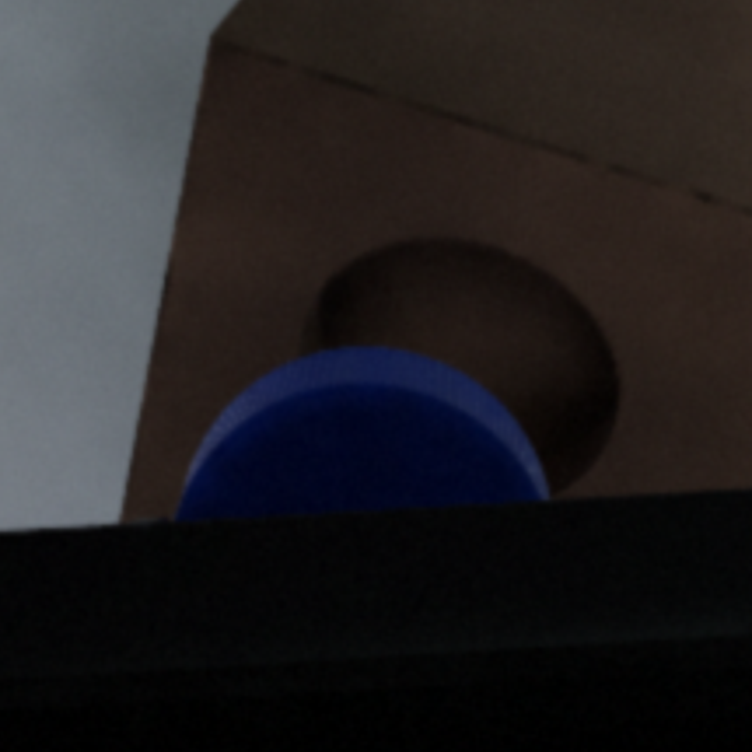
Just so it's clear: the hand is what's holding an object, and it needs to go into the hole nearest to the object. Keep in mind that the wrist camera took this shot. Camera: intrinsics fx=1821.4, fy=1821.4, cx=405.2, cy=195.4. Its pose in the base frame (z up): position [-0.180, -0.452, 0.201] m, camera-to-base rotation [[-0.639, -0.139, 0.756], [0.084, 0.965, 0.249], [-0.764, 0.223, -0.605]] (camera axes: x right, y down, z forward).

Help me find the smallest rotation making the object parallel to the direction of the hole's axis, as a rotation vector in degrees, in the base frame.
[-14, 15, -14]
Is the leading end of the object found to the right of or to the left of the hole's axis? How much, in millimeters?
2.7 mm left
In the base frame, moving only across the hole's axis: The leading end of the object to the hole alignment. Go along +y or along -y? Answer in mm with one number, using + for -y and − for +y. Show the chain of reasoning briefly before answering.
Move right ≈ 2.7 mm, along [-0.69, 0.41, -0.60]
Move to the far side ≈ 8.0 mm, along [0.46, 0.88, 0.08]
y: 2.7 × 0.41 + 8.0 × 0.88 = 8.1 mm
=> -8.1
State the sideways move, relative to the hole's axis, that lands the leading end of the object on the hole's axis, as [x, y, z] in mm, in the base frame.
[1.8, 8.2, -1.0]
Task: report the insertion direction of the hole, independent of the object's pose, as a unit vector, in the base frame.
[0.56, -0.22, -0.80]
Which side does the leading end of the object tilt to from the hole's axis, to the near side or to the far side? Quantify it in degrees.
24 degrees to the far side
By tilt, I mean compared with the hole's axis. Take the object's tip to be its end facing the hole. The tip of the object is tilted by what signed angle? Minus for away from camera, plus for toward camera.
-24°
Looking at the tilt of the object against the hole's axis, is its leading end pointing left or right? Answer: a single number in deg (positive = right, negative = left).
-5
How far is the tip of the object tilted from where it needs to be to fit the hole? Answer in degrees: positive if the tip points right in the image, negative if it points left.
-5°
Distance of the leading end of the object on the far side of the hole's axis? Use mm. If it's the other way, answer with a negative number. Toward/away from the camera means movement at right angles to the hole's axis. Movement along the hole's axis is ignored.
-8.0
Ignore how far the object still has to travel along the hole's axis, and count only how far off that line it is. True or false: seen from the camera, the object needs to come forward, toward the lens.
False
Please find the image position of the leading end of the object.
[366, 527]
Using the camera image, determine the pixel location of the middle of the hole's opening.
[455, 380]
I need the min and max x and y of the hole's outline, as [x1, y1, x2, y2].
[299, 238, 618, 510]
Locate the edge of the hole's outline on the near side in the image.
[506, 251]
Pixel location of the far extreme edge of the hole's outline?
[409, 497]
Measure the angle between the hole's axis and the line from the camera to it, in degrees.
36
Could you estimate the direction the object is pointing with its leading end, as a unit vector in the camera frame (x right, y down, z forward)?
[0.01, -0.13, 0.99]
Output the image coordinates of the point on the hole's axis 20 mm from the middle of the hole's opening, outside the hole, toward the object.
[409, 502]
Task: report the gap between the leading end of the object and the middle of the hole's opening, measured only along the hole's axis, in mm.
34.3
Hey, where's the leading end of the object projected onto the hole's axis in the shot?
[370, 606]
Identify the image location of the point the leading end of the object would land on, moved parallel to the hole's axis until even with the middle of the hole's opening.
[453, 308]
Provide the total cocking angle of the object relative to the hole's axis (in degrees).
25
